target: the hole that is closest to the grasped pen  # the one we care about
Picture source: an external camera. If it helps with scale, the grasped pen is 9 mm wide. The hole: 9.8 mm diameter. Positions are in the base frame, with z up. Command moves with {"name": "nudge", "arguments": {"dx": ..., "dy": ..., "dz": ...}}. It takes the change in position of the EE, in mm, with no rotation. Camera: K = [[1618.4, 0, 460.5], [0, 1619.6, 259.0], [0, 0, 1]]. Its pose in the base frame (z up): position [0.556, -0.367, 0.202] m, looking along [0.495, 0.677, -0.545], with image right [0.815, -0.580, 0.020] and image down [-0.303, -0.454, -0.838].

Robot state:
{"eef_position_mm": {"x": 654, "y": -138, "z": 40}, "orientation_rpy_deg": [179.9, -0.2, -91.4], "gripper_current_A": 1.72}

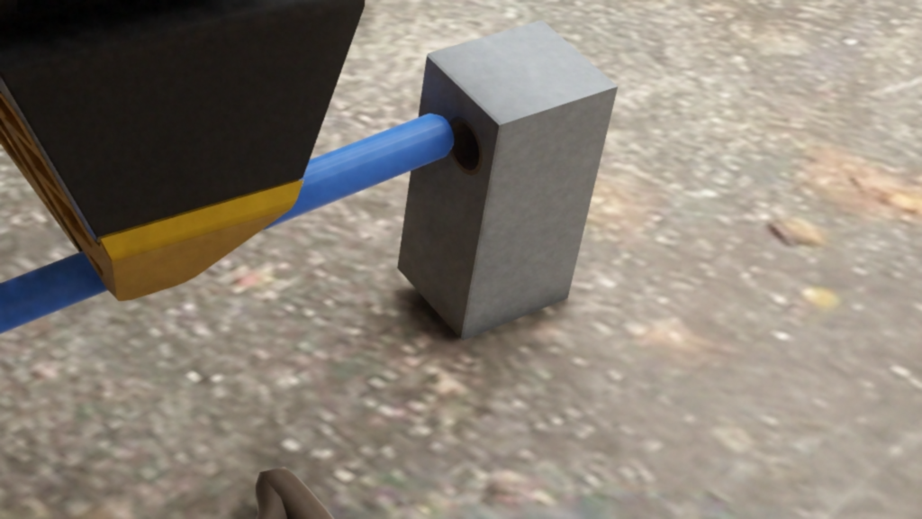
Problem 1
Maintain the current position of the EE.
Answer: {"name": "nudge", "arguments": {"dx": 0, "dy": 0, "dz": 0}}
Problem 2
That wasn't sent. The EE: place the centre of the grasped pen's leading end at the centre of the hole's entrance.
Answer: {"name": "nudge", "arguments": {"dx": 2, "dy": -4, "dz": -2}}
